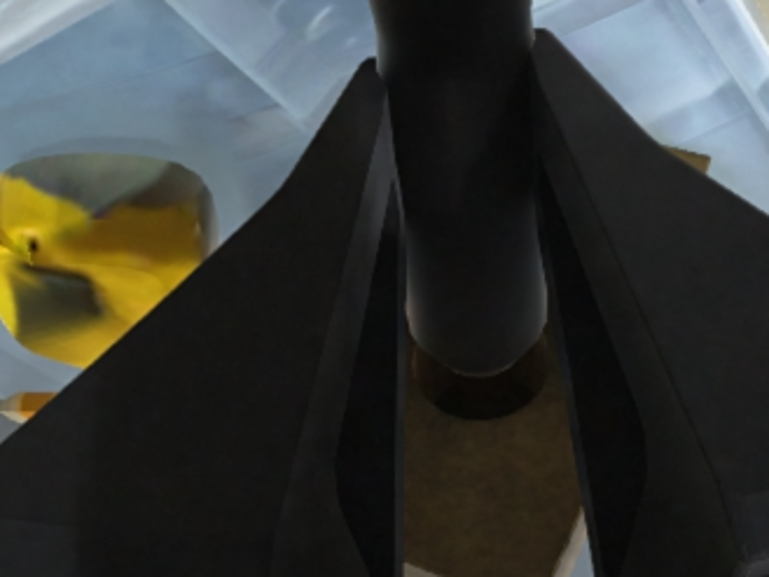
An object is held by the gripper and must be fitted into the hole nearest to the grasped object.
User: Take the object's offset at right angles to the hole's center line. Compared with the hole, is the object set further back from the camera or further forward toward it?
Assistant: Further back
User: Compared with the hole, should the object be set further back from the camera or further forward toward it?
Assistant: Further forward
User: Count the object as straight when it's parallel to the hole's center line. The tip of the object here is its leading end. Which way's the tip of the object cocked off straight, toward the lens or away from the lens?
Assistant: Toward
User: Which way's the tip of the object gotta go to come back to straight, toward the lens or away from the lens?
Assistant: Away
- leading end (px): (479, 339)
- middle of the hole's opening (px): (481, 359)
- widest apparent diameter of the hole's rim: 139 px
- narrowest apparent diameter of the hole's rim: 117 px
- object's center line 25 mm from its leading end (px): (472, 251)
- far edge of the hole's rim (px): (476, 301)
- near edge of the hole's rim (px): (486, 420)
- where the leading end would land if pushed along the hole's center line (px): (480, 350)
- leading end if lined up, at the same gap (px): (480, 348)
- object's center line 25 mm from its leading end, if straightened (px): (473, 260)
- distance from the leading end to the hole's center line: 2 mm
